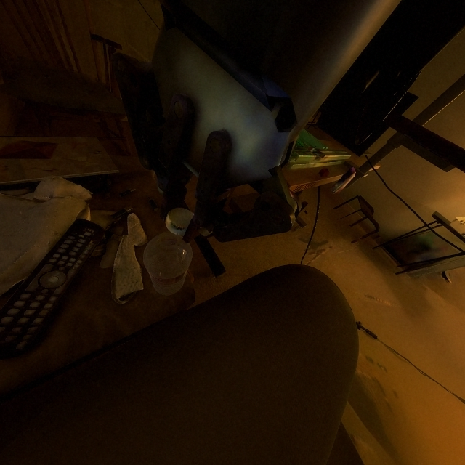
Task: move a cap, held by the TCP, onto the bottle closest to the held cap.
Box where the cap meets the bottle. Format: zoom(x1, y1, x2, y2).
zoom(140, 180, 240, 280)
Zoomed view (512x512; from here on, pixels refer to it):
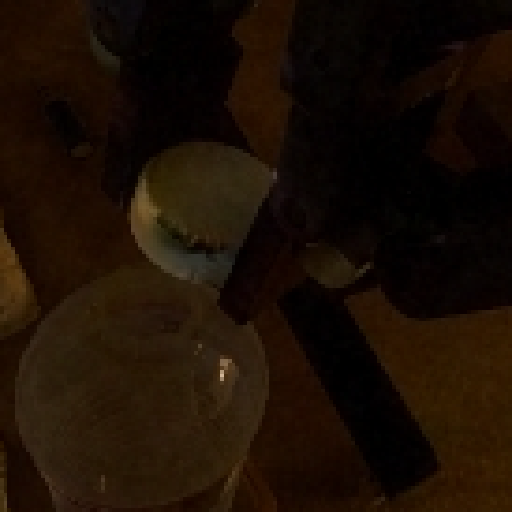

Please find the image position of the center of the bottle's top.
(149, 301)

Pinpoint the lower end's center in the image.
(207, 226)

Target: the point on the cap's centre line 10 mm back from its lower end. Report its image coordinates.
(220, 196)

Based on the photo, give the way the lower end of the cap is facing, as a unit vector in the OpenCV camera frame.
[-0.51, 0.54, 0.67]

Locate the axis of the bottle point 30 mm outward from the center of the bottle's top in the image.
(149, 225)

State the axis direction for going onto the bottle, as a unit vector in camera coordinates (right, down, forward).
[-0.34, 0.54, 0.76]

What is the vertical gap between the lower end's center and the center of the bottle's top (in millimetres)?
34.3 mm

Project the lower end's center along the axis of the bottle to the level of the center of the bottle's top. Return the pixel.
(198, 310)

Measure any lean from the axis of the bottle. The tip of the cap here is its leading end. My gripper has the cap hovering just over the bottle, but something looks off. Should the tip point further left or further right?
Further right.

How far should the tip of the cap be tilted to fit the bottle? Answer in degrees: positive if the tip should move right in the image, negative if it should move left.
+10.5°

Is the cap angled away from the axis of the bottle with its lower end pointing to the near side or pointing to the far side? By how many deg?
near side, 0.9 degrees
